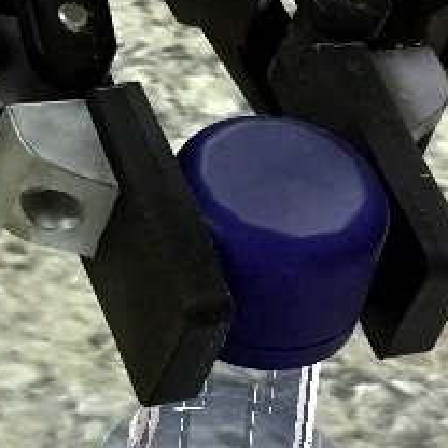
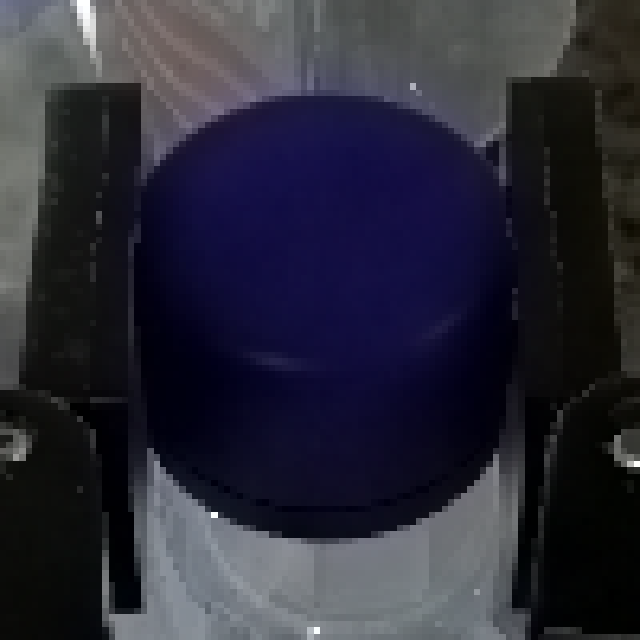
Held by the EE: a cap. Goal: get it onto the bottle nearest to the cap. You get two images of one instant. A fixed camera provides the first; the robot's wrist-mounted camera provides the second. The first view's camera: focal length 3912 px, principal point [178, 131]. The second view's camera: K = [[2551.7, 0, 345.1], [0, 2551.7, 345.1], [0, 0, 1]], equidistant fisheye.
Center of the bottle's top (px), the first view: [235, 338]
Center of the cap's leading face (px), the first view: [249, 292]
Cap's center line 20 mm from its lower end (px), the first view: [284, 182]
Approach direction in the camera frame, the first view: [-0.09, 0.89, 0.45]
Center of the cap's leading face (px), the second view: [326, 390]
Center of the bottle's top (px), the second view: [349, 413]
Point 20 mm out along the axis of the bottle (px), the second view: [349, 309]
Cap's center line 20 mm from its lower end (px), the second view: [321, 216]
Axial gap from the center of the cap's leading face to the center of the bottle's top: 6.2 mm
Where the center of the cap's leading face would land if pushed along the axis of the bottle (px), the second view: [327, 421]
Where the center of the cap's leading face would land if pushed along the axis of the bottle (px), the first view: [245, 333]
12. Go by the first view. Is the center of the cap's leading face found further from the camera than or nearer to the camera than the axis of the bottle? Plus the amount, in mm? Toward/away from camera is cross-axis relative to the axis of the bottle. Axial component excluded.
Further, 1.4 mm
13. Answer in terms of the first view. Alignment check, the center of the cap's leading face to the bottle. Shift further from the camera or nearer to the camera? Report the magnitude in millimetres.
Nearer, 1.4 mm
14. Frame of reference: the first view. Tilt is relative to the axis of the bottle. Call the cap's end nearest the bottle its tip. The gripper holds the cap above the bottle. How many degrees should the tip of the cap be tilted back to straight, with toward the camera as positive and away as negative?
+14°
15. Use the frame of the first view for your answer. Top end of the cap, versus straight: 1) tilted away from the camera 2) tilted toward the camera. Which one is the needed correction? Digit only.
1
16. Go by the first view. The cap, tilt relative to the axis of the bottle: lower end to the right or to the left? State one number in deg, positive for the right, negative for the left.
-8
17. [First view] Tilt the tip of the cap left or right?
Right
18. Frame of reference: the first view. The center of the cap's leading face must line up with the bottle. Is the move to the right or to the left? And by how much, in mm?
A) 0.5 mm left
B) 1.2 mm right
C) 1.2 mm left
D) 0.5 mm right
C
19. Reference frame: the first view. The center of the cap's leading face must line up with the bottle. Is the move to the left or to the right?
Left
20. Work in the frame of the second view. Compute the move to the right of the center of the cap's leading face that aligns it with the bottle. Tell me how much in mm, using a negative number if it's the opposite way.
1.8
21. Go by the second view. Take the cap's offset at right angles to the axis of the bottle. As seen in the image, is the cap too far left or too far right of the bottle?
Too far left
